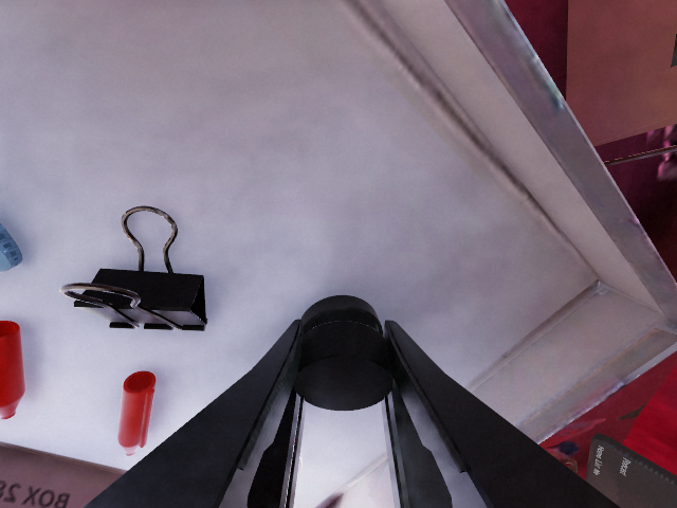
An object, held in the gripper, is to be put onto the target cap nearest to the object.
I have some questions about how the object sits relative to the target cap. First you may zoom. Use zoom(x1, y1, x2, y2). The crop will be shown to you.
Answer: zoom(260, 260, 430, 430)
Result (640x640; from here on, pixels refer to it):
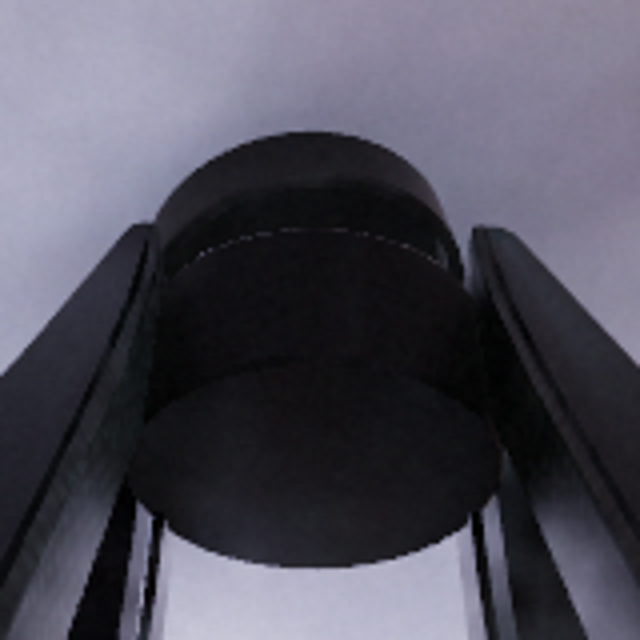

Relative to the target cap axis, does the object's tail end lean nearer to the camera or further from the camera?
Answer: further
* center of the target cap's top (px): (307, 309)
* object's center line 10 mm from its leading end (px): (314, 443)
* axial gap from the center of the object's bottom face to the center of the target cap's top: 3.9 mm
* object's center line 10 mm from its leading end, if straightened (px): (329, 430)
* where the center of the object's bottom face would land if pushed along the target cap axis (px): (307, 311)
